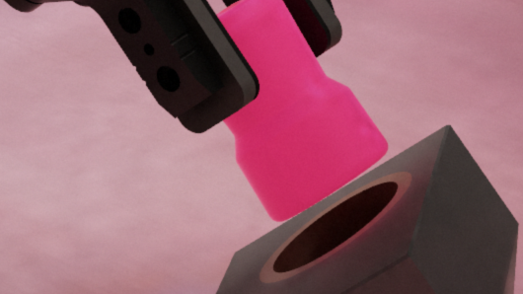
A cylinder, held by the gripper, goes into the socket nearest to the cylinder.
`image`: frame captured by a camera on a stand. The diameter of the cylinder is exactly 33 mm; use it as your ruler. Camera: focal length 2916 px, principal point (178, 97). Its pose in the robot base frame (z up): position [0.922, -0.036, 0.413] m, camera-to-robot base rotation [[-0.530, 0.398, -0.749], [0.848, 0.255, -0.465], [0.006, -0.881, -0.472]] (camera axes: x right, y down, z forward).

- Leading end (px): (333, 187)
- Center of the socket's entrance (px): (335, 226)
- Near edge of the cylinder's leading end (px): (336, 190)
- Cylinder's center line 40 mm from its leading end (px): (241, 46)
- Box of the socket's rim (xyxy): [273, 181, 397, 272]
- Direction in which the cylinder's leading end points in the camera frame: [0.55, 0.84, 0.01]
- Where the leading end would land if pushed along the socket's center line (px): (353, 215)
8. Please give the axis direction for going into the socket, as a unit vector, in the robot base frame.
[-0.10, 0.62, -0.78]
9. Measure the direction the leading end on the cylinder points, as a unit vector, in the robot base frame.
[0.04, 0.68, -0.74]
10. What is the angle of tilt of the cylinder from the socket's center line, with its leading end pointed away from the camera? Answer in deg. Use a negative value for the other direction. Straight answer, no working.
-9
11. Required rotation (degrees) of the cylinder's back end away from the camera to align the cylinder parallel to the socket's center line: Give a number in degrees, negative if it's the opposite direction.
-9
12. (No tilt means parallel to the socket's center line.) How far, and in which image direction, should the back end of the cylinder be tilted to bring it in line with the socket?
2° to the left
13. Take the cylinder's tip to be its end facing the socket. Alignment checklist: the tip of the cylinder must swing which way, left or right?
right
